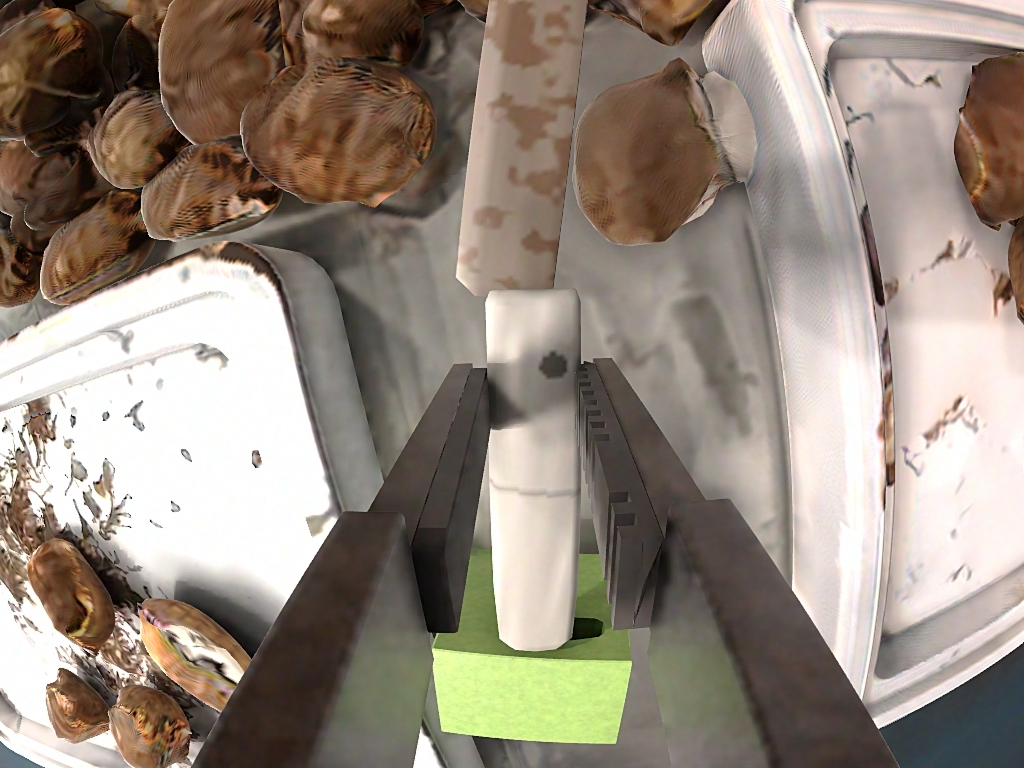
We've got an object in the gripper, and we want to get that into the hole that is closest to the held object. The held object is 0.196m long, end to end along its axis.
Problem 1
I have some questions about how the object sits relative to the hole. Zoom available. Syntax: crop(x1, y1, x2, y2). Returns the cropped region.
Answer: crop(410, 370, 780, 740)
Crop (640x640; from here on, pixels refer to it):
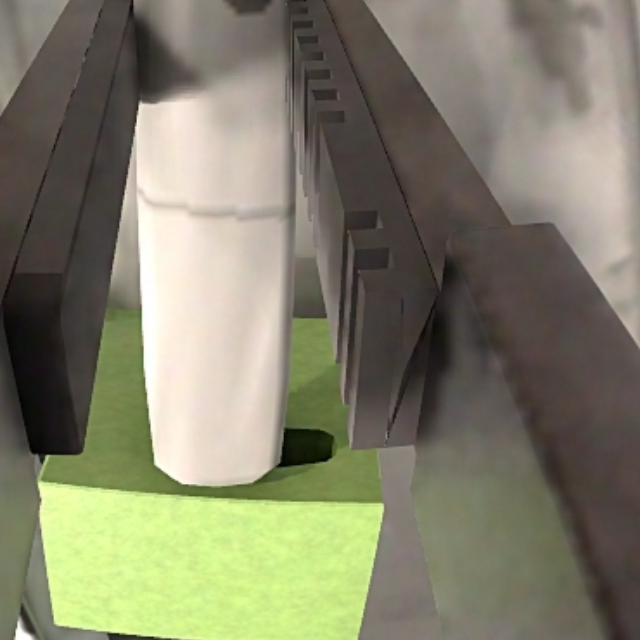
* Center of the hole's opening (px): [276, 447]
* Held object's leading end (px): [217, 475]
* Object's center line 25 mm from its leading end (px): [218, 374]
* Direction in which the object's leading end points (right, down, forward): [0.02, 0.91, 0.42]
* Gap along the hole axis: 3.0 mm
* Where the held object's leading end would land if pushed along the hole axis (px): [216, 488]
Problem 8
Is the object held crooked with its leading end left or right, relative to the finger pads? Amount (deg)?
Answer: 2° left
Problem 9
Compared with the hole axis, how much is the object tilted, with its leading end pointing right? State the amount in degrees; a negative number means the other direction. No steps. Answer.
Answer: 0
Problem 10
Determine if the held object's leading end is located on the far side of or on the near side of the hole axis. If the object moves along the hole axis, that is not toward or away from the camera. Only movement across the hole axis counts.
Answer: Near side
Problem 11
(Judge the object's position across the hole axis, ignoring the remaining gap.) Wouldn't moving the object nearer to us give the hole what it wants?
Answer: No
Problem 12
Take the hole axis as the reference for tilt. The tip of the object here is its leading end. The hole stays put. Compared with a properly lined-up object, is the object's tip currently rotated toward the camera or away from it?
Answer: The tip is rotated 12° away from the camera.
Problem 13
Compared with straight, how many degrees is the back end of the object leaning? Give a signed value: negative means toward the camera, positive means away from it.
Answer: -12°
